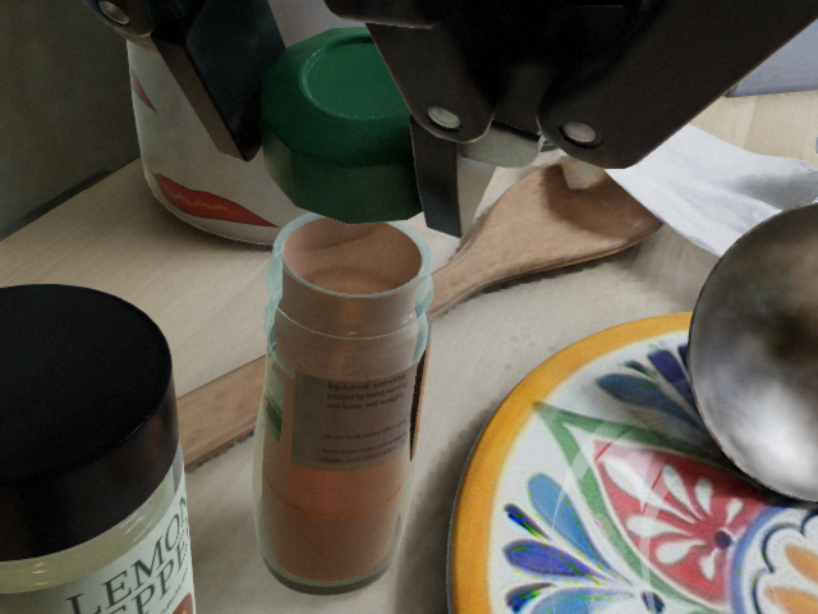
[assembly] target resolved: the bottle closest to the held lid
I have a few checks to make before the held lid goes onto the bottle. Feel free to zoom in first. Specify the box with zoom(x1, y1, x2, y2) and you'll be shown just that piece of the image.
zoom(120, 0, 500, 380)
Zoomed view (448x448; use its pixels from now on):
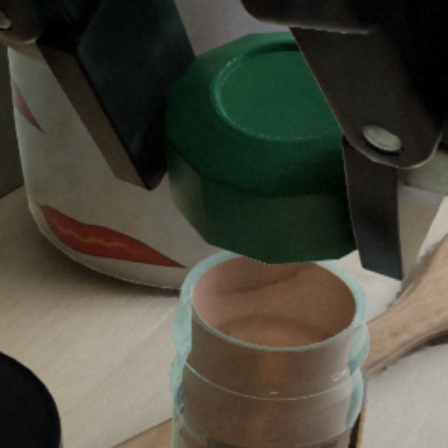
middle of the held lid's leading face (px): (292, 174)
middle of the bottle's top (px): (275, 294)
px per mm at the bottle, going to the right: 5.4
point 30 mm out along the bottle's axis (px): (288, 147)
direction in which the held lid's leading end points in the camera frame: [-0.01, 0.59, 0.80]
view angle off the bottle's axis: 55.1°
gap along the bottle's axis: 26.5 mm
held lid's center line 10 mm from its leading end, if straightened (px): (298, 118)
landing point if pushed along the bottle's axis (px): (280, 303)
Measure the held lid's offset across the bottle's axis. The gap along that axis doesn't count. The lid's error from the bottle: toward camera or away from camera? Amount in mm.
Toward camera, 2.6 mm.
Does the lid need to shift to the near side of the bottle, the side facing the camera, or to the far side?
far
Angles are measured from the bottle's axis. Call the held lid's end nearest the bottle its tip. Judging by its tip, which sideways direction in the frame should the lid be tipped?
Left
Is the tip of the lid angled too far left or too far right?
Too far right
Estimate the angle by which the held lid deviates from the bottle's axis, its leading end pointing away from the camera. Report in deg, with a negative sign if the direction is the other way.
15.0
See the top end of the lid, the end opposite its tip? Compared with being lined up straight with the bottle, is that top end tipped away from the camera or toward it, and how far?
Toward the camera, 15.0 degrees.
